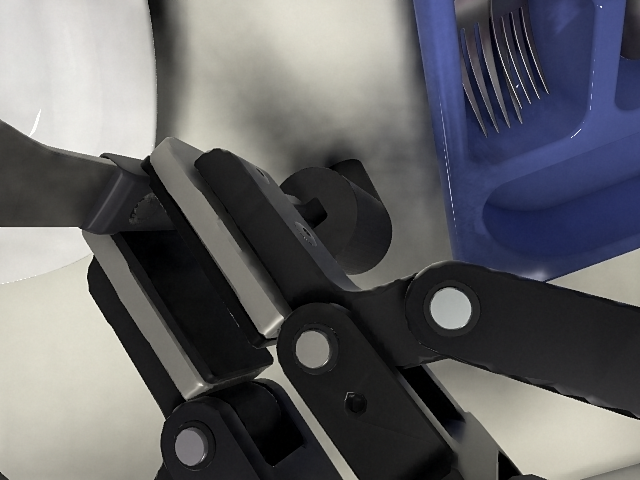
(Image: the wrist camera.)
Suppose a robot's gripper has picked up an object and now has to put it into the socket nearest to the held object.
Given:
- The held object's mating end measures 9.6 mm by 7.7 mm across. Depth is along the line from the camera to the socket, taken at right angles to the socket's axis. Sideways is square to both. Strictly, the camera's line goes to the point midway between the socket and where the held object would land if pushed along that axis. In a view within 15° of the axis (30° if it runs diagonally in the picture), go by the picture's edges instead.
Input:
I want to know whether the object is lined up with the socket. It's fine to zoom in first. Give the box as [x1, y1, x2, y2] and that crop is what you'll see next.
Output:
[250, 150, 350, 250]
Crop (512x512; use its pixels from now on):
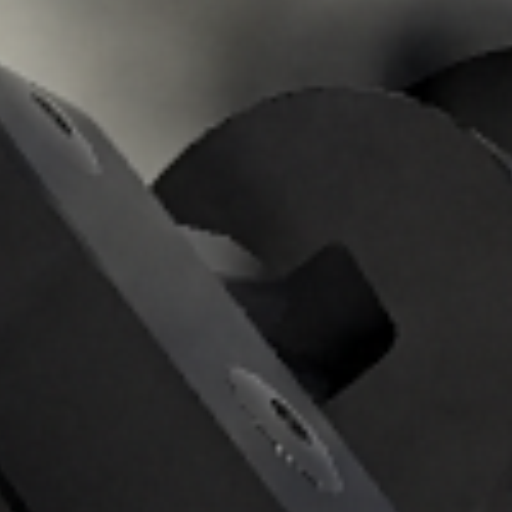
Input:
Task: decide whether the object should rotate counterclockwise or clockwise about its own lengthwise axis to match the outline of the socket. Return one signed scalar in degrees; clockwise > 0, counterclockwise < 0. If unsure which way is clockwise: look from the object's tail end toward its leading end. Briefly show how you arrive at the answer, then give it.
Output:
Across its leading end, its midline runs from (195, 357) to (262, 261)
Matched to the socket, that would run from (182, 343) to (275, 274)
So it's rolled about 18° counterclockwise
Final answer: 18
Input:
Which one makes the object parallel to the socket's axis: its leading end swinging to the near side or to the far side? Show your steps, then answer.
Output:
If it were straight, the object would be seen about 30° from end-on
It's seen about 16° from end-on
Its tail end leans 30 - 16 = 14° to the near side, so its leading end points to the far side
Final answer: near side
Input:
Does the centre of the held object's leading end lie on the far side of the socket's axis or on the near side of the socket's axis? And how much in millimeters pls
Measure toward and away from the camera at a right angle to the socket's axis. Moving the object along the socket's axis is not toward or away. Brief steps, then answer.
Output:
Leading end at (228, 309), socket at (310, 336)
Gap along the axis ≈ 10.4 mm
Pushed straight in, it lands at (290, 335)
Its miss has a component of 18.6 px to the far side
Scale that way ≈ 11.49 px/mm
Offset = 18.6 / 11.49 = 1.6 mm
Final answer: 1.6 mm to the far side
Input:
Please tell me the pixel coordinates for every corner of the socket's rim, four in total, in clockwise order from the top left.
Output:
(217, 329), (339, 234), (406, 342), (280, 437)
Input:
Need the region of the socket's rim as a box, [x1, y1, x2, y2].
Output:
[217, 234, 406, 437]
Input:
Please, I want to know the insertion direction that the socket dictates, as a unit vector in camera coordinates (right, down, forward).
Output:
[0.41, 0.14, 0.90]
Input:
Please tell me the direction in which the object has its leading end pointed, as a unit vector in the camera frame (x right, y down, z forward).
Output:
[0.22, -0.03, 0.98]
